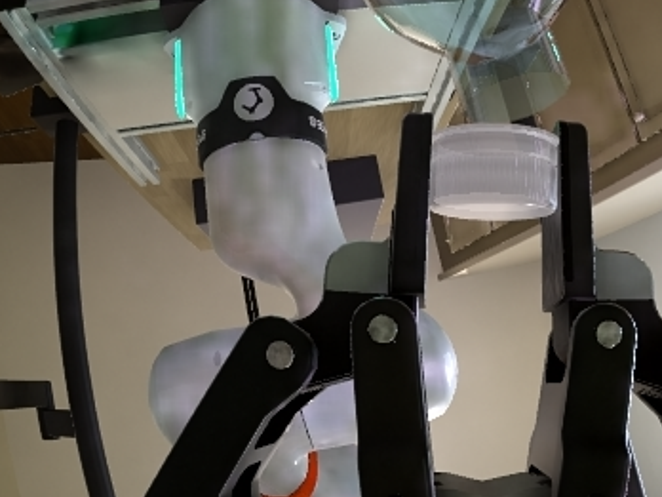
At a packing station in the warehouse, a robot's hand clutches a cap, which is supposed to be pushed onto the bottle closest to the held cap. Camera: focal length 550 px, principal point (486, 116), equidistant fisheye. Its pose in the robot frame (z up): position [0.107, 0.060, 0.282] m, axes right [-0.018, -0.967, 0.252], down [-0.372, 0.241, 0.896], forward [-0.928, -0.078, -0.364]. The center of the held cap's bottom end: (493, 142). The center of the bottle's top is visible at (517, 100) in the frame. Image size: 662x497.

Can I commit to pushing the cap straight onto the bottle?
Not yet. Swing the cap's rear end 16.2° right, pivoting on its leading end. Move the cap 7.5 mm right and 1.1 mm farther from the camera. Then slide it straight on.
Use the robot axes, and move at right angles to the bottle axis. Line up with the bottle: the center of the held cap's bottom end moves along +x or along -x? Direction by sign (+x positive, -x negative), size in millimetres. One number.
-0.2
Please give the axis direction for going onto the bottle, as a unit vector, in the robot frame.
[0.00, 0.00, -1.00]
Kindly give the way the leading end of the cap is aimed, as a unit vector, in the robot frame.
[0.06, -0.27, -0.96]
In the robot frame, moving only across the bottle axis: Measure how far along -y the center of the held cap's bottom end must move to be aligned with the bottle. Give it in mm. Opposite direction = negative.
7.6
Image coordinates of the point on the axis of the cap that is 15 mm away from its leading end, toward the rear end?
(492, 212)
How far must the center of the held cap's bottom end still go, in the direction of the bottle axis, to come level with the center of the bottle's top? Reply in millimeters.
8.2 mm
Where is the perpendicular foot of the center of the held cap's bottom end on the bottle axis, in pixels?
(527, 134)
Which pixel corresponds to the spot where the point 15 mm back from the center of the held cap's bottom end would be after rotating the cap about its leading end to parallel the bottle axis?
(512, 209)
